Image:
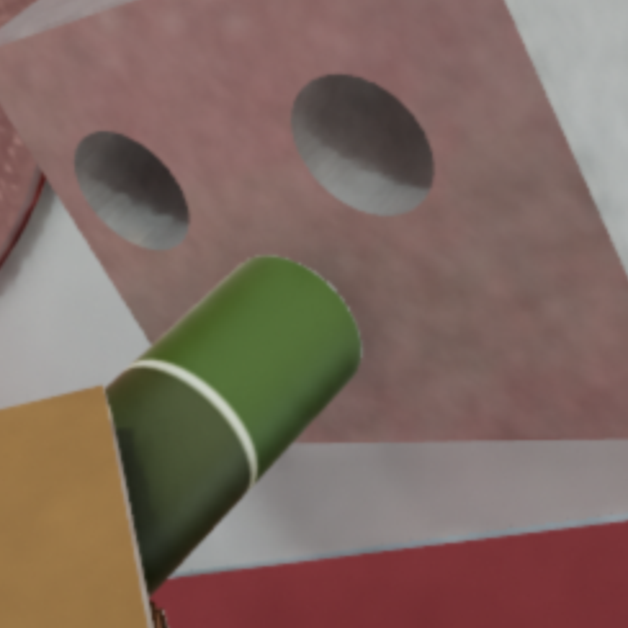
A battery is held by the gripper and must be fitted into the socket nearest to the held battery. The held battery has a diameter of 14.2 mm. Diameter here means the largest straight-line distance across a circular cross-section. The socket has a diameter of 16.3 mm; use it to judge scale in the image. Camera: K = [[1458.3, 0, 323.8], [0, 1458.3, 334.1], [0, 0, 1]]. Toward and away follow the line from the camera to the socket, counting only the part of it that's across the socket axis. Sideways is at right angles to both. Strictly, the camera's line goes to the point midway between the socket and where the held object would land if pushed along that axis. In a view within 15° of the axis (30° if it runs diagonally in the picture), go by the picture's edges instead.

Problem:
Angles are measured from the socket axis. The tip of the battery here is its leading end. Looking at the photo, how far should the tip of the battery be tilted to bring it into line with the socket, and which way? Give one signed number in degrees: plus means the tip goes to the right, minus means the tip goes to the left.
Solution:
-3°
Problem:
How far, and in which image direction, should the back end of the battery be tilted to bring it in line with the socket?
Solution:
3° to the right
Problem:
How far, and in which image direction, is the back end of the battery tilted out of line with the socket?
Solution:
3° to the left
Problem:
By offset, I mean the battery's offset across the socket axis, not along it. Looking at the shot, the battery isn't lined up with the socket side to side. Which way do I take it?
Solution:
Left
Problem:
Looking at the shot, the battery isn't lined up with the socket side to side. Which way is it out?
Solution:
Right
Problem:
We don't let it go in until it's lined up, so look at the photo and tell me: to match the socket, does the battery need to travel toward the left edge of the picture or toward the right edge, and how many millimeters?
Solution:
Toward the left edge, 7 mm
